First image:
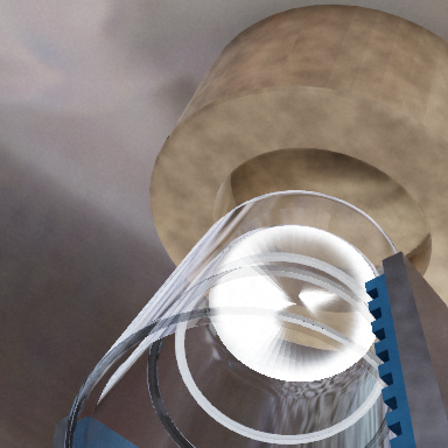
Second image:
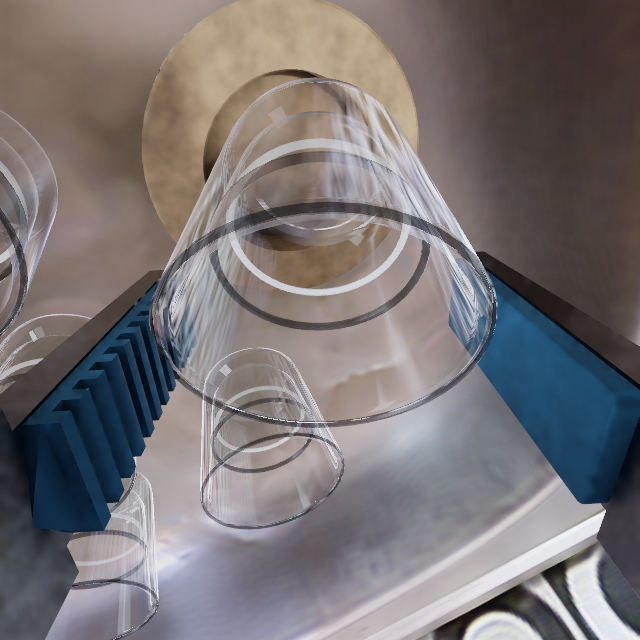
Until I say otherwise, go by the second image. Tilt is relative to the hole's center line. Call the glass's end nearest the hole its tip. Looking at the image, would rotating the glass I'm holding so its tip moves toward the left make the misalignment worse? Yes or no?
No
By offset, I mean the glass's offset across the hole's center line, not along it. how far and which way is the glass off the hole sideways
4 mm right
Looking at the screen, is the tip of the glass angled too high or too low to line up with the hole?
Too high
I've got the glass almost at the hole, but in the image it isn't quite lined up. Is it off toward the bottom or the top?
top
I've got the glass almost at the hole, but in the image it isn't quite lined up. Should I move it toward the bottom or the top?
bottom
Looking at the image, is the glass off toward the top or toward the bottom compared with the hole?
It's off toward the top of the image.
